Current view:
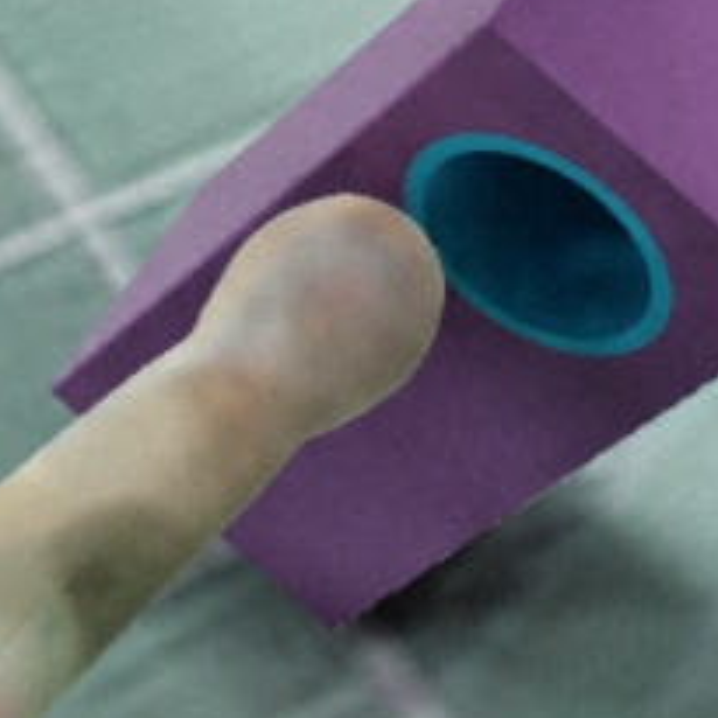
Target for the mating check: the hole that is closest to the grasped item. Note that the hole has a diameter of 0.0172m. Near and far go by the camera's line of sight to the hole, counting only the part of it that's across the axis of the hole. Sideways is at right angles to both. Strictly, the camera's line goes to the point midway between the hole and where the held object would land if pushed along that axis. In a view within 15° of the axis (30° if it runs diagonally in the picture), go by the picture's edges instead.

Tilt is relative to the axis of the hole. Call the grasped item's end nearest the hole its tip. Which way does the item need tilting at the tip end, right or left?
Left
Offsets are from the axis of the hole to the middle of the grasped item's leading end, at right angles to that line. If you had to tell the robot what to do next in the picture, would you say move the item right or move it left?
I'd say move it right.
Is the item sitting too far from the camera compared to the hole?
Yes
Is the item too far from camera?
Yes
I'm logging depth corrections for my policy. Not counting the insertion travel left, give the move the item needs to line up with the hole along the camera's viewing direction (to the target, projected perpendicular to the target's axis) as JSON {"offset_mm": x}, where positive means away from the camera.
{"offset_mm": -5}
